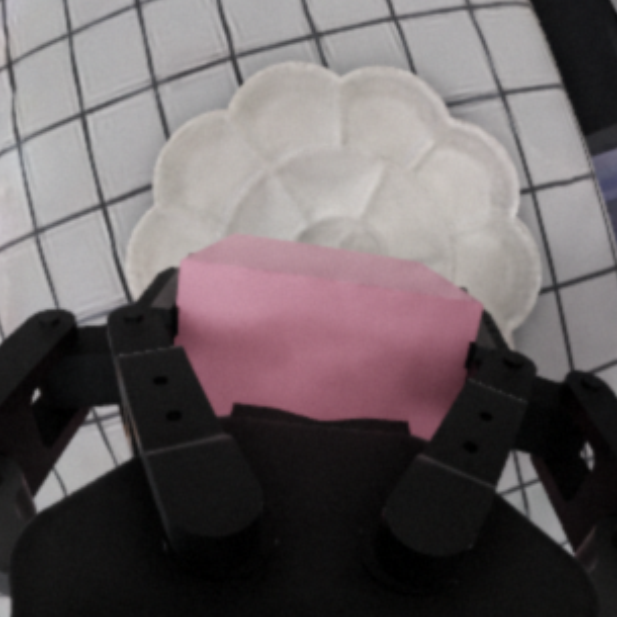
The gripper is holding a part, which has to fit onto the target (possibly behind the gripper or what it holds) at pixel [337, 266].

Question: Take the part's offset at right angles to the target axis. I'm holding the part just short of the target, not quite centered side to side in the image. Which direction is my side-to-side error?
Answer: Leftward.
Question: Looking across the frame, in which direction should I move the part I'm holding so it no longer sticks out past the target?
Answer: To the right.
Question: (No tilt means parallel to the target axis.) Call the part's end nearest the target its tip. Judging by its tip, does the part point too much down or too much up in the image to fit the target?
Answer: up
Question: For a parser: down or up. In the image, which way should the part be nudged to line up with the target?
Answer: up
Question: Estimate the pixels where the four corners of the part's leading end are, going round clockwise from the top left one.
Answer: (233, 232), (422, 262), (387, 431), (215, 407)
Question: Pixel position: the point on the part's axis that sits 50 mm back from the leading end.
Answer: (311, 390)
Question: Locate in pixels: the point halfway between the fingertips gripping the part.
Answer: (324, 298)
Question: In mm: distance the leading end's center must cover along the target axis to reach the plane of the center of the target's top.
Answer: Hard to tell when looking along the axis: roughly 14 to 34 mm. A look from the side would help.
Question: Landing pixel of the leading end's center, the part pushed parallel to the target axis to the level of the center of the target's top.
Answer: (314, 331)
